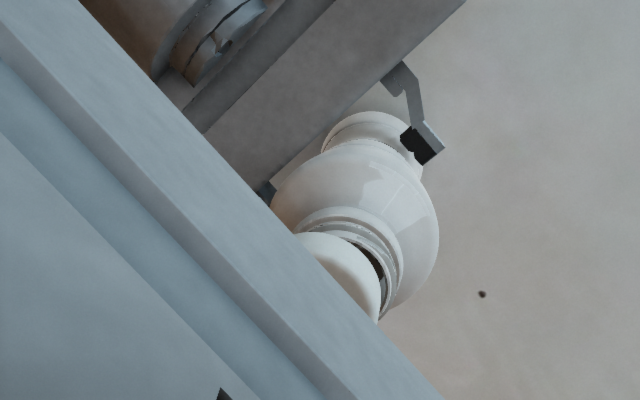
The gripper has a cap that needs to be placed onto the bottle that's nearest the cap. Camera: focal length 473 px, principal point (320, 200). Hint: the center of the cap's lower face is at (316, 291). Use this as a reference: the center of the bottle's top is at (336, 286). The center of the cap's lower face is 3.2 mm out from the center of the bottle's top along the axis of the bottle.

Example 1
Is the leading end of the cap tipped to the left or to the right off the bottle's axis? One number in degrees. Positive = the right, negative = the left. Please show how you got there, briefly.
Leading end at (316, 291)
10 mm back along its center line: (309, 308)
If it were straight, that would be at (310, 308)
The difference has a component of 0.6 px to the left
At about 3.56 px/mm, that's 0.6 / 3.56 = 0.2 mm
Its tail end leans asin(0.2 / 10) = 1° that way, so its leading end points to the right
So: 1
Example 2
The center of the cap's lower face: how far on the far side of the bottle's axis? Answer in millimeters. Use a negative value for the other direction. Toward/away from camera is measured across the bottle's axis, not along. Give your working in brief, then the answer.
Leading end at (316, 291), bottle at (336, 286)
Gap along the axis ≈ 3.2 mm
Pushed straight on, it lands at (318, 286)
Its miss has a component of 5.8 px further from the camera
Scale that way ≈ 2.9 px/mm
Offset = 5.8 / 2.9 = 2.0 mm
So: 2.0
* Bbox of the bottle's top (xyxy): [283, 235, 391, 334]
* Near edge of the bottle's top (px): (351, 238)
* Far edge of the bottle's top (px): (321, 331)
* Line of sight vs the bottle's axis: 29°
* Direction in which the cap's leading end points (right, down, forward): [0.18, -0.29, 0.94]
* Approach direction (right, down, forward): [0.16, -0.30, 0.94]
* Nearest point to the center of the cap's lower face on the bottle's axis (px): (334, 291)
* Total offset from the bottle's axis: 5.6 mm
